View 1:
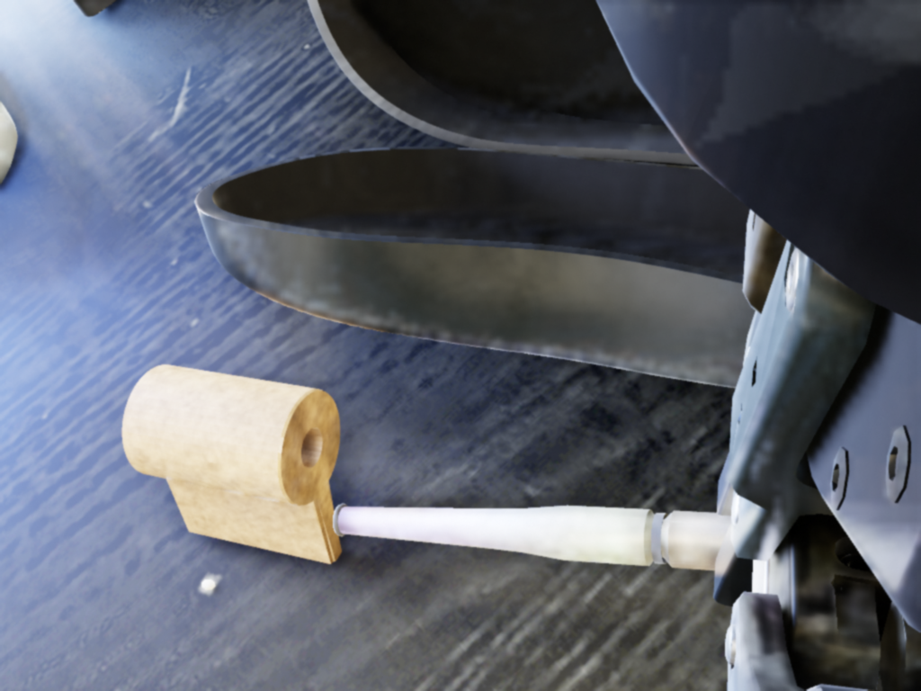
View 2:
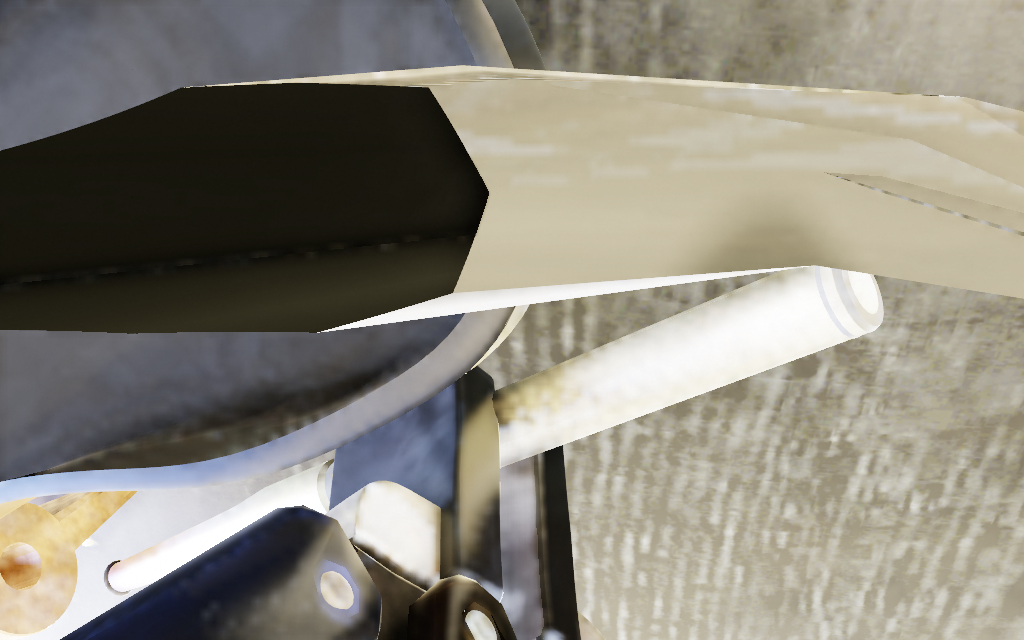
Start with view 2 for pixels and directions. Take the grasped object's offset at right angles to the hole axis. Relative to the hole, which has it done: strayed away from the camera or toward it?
away

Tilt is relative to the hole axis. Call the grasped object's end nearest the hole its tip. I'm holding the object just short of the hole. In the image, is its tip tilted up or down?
Down

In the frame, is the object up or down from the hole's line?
It's down from the line in the frame.

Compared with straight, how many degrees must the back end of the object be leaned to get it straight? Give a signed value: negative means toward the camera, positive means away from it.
+7°

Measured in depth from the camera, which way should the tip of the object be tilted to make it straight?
Toward the camera
